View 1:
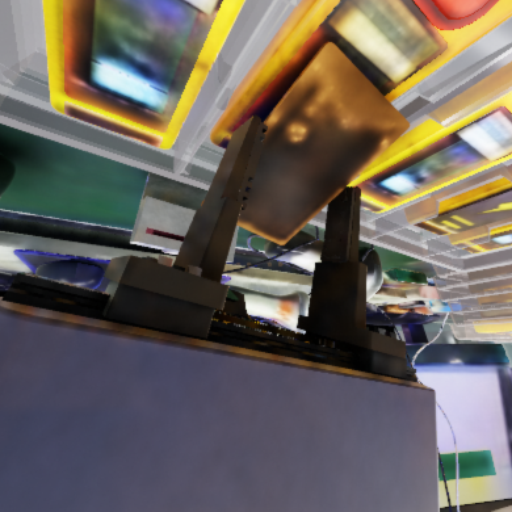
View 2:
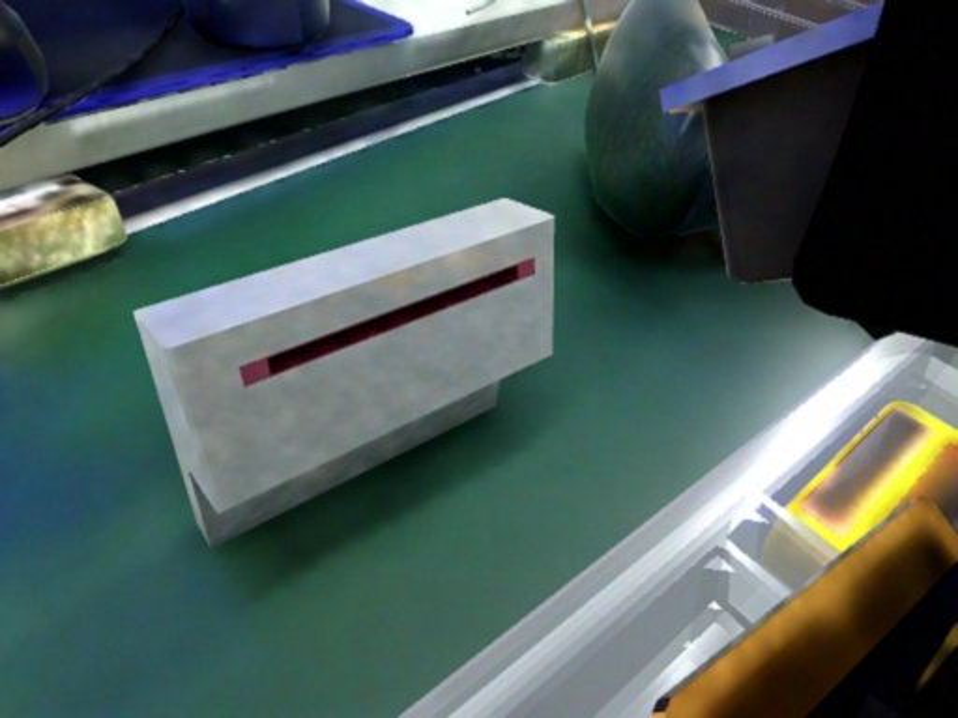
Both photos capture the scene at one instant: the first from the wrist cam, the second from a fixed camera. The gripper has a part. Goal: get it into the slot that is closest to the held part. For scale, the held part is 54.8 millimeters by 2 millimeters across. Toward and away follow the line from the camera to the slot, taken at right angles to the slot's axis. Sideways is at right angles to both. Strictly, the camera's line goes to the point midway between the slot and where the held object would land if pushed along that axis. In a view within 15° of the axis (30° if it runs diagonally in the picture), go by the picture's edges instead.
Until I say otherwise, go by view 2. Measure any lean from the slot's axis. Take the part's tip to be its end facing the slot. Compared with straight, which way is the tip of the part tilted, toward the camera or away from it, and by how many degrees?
Toward the camera, 24°

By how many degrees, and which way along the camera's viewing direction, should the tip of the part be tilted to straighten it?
24° away from the camera

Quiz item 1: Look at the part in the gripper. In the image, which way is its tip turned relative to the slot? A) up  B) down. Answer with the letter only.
A

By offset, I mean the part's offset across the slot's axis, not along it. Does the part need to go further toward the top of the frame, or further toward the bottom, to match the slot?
Further toward the top
